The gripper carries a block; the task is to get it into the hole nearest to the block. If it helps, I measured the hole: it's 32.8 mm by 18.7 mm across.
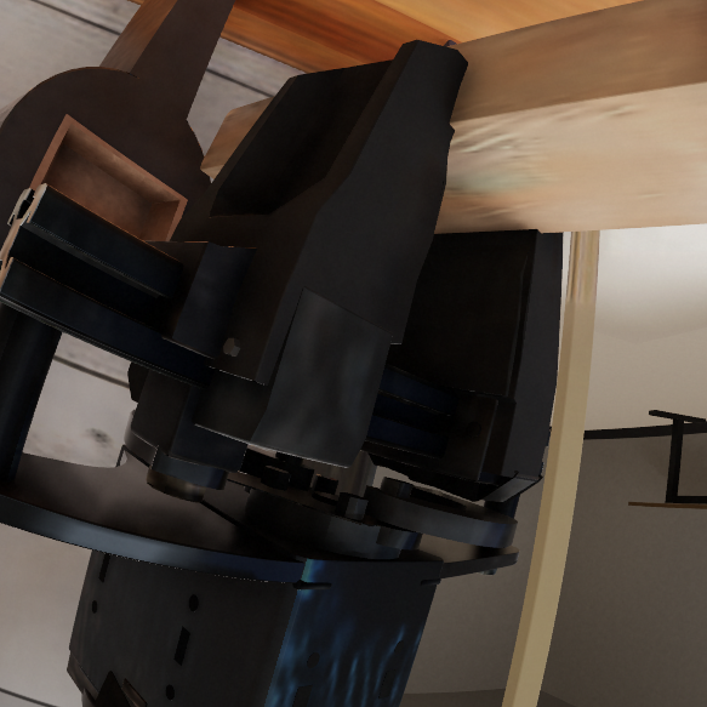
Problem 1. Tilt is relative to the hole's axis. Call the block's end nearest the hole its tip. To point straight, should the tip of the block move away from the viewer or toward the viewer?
toward
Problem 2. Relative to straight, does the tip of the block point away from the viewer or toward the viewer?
away
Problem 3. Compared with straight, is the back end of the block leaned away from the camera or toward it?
Toward the camera
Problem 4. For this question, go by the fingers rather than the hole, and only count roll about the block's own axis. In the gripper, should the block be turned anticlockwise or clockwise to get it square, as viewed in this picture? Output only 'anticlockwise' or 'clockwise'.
anticlockwise
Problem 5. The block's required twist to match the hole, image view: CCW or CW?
CCW
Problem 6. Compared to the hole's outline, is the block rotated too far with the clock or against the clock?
with
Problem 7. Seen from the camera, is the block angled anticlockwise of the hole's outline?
No
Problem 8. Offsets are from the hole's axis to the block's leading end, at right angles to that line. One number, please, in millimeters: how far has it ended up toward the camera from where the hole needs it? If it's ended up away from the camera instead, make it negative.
-22.5 mm
